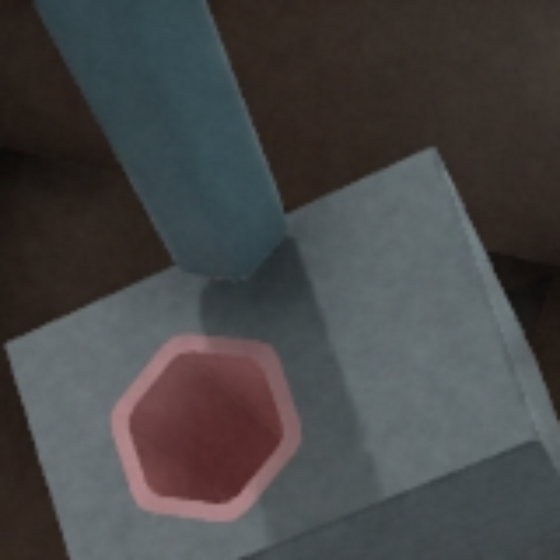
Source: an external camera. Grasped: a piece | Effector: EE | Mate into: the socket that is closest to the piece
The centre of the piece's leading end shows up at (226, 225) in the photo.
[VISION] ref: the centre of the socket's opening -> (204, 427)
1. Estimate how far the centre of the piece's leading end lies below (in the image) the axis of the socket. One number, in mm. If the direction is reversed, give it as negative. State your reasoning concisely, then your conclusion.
Leading end at (226, 225), socket at (204, 427)
Gap along the axis ≈ 2.0 mm
Pushed straight in, it lands at (235, 237)
Its miss has a component of 186.9 px up in the image
Scale that way ≈ 14.32 px/mm
Offset = 186.9 / 14.32 = 13.1 mm
Answer: -13.1
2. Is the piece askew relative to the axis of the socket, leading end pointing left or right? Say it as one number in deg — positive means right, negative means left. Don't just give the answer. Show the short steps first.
Leading end at (226, 225)
20 mm back along its center line: (145, 49)
If it were straight, that would be at (107, 87)
The difference has a component of 36.6 px right
At about 17.0 px/mm, that's 36.6 / 17.0 = 2.2 mm
Its back end leans asin(2.2 / 20) = 6° that way, so its leading end points left
Answer: -6
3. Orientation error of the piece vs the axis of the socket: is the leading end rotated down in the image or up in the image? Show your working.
Leading end at (226, 225)
20 mm back along its center line: (145, 49)
If it were straight, that would be at (107, 87)
The difference has a component of 33.5 px up in the image
At about 17.51 px/mm, that's 33.5 / 17.51 = 1.9 mm
Its back end leans asin(1.9 / 20) = 5° that way, so its leading end points down in the image
Answer: Down
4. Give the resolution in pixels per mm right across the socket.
13.8
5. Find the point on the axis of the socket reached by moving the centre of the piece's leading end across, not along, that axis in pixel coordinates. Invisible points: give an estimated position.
(194, 419)
